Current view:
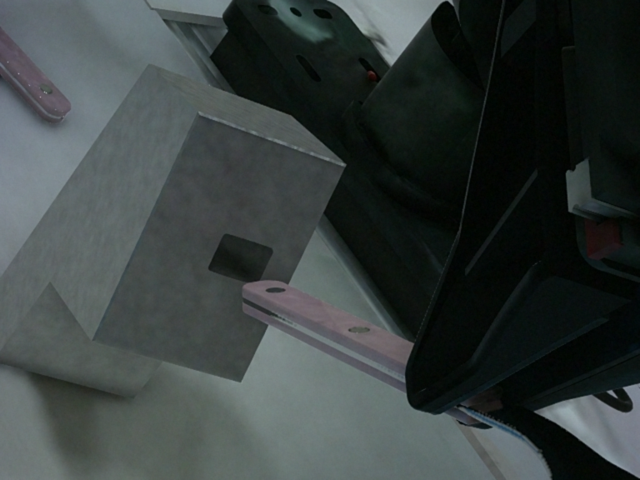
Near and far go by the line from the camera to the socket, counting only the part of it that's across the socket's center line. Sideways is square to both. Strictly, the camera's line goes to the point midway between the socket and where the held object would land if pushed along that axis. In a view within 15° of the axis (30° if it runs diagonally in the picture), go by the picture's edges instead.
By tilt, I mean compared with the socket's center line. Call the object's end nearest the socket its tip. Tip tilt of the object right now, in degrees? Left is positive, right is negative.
+11°
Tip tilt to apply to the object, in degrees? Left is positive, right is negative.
-11°
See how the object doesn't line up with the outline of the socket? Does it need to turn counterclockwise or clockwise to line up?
clockwise
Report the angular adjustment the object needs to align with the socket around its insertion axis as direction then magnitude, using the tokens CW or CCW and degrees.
CW 23
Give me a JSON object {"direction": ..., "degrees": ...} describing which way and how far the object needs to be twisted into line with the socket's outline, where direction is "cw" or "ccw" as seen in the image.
{"direction": "cw", "degrees": 23}
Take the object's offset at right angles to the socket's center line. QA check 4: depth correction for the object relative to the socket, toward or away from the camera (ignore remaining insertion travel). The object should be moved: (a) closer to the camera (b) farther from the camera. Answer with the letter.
a
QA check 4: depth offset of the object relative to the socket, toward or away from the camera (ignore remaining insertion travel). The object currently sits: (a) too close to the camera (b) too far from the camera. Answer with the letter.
b
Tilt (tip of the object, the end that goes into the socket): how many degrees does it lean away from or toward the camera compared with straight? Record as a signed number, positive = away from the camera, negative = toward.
5°
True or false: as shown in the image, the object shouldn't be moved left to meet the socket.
True
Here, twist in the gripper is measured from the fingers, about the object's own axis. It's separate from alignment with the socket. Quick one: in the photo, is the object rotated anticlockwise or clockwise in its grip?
It's rotated anticlockwise in its grip.
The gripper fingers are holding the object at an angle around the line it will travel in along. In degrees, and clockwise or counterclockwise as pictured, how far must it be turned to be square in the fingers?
22 degrees, clockwise
